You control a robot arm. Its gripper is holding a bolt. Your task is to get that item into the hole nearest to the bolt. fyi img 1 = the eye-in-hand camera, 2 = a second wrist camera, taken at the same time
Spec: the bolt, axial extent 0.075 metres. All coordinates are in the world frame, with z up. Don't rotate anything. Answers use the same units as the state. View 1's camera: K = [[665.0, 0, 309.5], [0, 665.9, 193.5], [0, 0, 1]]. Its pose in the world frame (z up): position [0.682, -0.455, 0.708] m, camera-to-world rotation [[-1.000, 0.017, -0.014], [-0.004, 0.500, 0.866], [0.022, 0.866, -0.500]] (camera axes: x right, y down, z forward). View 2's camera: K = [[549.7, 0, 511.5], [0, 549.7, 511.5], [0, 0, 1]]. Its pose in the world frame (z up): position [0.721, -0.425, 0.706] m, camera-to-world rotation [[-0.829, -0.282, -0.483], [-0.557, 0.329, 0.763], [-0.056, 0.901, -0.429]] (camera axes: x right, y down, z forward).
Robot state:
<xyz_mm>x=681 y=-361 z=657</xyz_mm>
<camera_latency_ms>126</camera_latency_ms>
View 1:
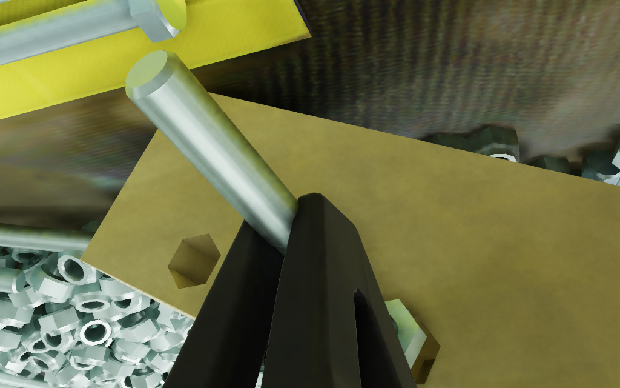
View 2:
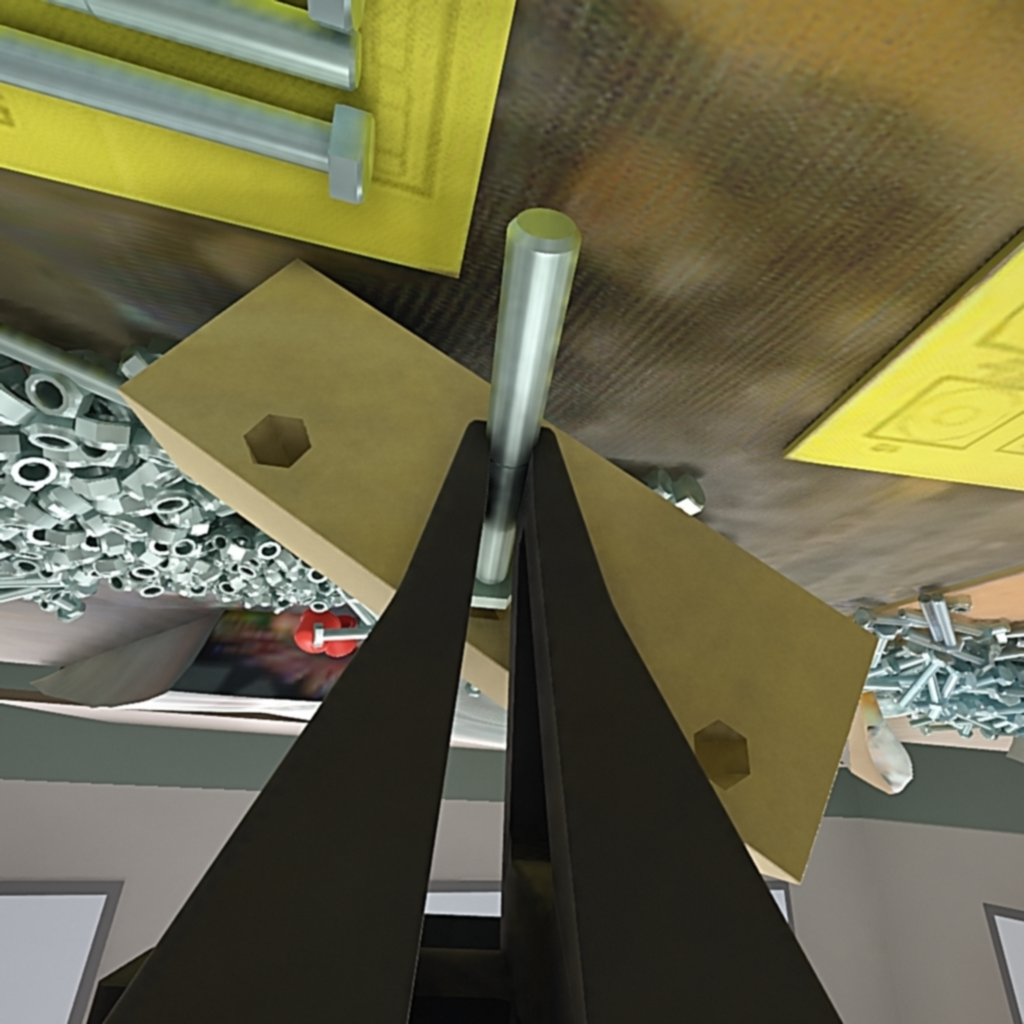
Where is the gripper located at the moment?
x=681 y=-361 z=657

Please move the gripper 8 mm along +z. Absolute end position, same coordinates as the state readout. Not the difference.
x=681 y=-361 z=665
